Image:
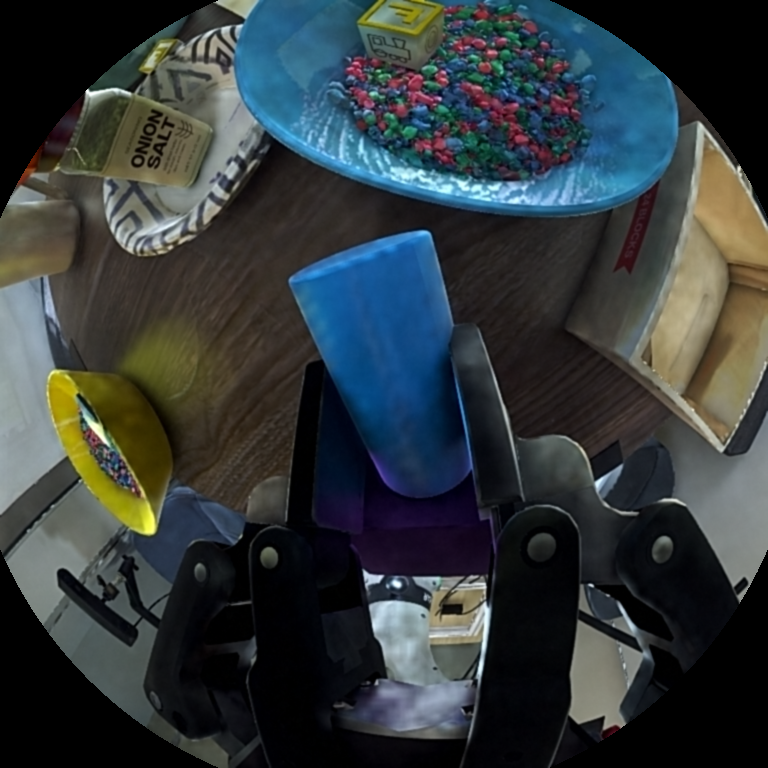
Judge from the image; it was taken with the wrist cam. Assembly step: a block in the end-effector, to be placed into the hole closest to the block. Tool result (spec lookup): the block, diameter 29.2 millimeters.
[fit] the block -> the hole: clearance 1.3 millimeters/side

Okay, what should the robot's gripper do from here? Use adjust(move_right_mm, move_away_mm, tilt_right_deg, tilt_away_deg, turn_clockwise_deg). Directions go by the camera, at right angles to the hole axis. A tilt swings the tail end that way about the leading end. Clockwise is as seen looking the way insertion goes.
adjust(-0.8, 2.8, 0, -3, 0)
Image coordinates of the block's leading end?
[426, 457]
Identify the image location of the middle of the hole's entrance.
[423, 456]
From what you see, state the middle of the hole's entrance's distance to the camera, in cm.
9.0 cm
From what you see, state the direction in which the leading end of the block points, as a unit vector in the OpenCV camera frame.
[0.30, 0.80, 0.52]
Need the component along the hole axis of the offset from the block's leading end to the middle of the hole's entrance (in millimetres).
2 mm
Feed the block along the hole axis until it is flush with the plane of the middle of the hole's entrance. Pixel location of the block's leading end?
[428, 462]
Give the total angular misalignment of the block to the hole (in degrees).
3°
